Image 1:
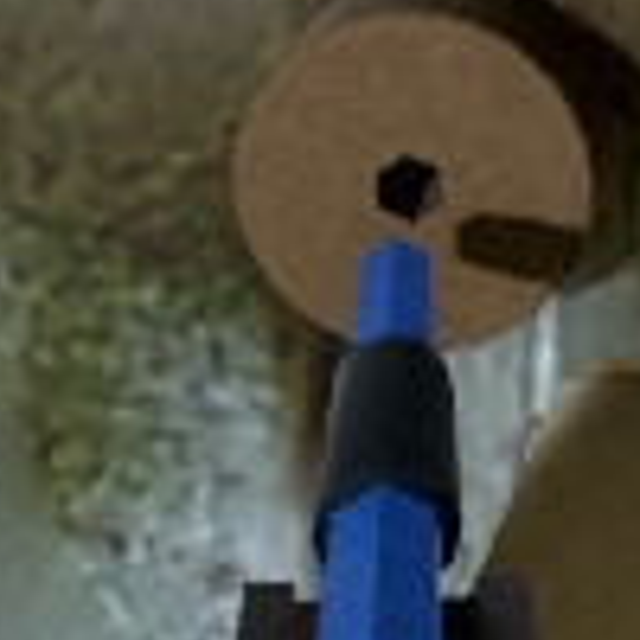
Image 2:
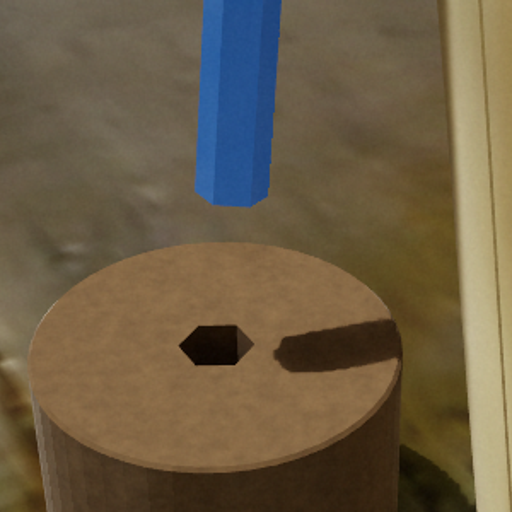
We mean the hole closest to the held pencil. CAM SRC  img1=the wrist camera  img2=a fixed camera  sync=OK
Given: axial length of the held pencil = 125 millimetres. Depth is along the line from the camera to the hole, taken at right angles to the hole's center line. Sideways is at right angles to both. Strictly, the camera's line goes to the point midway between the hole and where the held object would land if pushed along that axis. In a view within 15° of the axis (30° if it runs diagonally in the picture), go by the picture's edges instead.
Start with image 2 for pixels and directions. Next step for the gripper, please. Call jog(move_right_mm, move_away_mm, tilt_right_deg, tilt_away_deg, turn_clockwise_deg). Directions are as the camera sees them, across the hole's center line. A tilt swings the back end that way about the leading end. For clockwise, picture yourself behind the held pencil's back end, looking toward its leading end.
jog(-2.9, 1.1, -5, -10, 0)
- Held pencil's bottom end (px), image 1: (397, 271)
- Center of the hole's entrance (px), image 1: (409, 189)
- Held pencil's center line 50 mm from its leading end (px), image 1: (392, 406)
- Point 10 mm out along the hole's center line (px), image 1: (398, 213)
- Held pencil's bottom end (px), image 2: (231, 193)
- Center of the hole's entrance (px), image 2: (216, 345)
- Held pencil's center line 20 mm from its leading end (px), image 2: (240, 43)
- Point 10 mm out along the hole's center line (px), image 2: (213, 286)
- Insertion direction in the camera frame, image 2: [-0.03, 0.78, 0.62]
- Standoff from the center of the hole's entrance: 25.3 mm
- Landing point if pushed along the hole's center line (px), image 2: (238, 348)
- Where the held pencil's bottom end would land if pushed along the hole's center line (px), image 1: (425, 203)
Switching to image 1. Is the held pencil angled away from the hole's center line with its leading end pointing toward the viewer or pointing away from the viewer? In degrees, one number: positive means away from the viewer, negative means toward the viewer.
10
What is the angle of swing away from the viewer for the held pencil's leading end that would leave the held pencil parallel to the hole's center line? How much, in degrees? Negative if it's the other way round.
-10
